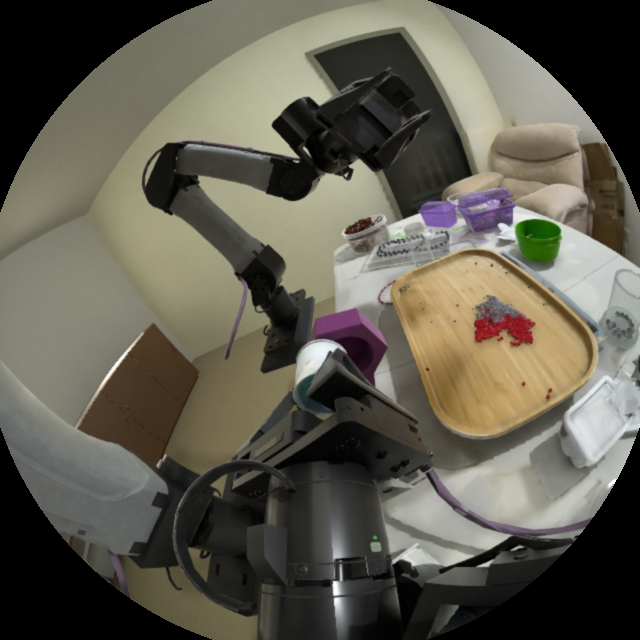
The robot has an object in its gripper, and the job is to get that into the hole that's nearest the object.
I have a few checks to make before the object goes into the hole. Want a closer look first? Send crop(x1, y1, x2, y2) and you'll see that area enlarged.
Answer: crop(240, 290, 400, 450)
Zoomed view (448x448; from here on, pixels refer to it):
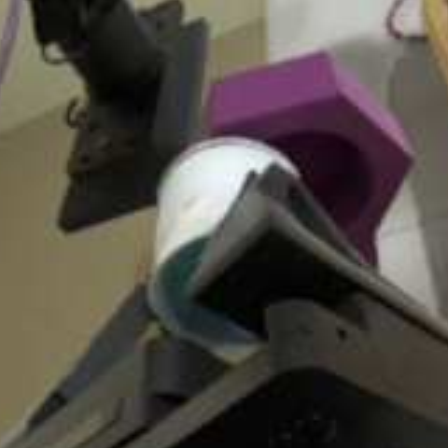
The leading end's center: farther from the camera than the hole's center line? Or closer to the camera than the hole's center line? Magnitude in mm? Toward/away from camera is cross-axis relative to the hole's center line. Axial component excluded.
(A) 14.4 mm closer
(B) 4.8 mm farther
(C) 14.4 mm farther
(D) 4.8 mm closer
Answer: D
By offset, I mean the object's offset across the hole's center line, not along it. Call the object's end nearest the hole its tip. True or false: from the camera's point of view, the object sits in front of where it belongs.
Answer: True
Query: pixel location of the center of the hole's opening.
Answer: (300, 191)
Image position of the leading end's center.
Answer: (229, 200)
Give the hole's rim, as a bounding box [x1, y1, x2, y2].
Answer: [225, 130, 374, 244]
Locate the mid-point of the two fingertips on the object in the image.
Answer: (219, 234)
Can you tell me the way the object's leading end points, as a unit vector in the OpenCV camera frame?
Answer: [-0.03, -0.44, 0.90]
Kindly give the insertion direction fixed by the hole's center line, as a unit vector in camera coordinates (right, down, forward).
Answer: [-0.06, -0.53, 0.85]
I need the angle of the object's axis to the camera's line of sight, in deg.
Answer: 36
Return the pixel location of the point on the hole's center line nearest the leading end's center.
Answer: (302, 198)
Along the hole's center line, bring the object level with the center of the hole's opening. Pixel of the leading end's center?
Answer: (229, 192)
